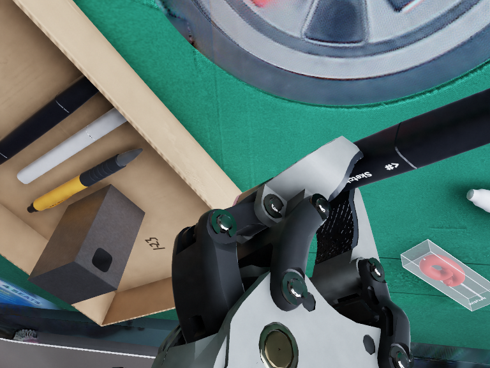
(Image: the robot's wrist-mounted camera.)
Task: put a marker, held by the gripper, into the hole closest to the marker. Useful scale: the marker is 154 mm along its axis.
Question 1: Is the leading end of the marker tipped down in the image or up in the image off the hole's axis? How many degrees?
0°

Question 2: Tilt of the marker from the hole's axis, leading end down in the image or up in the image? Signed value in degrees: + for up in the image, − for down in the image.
0

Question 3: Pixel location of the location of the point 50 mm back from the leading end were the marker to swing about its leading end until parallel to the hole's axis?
(317, 178)

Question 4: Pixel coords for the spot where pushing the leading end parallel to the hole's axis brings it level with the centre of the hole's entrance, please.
(103, 260)

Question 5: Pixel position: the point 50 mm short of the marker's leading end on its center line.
(294, 187)

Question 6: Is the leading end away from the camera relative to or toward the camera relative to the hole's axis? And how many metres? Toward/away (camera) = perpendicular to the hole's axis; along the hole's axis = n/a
Away, 0.0008 m

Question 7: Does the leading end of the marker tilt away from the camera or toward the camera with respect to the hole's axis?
Away

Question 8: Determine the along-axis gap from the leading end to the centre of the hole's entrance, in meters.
0.1253 m

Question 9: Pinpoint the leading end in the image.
(241, 207)

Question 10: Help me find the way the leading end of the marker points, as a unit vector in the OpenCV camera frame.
[-0.52, 0.24, 0.82]

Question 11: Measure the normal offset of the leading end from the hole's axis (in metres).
0.0008 m
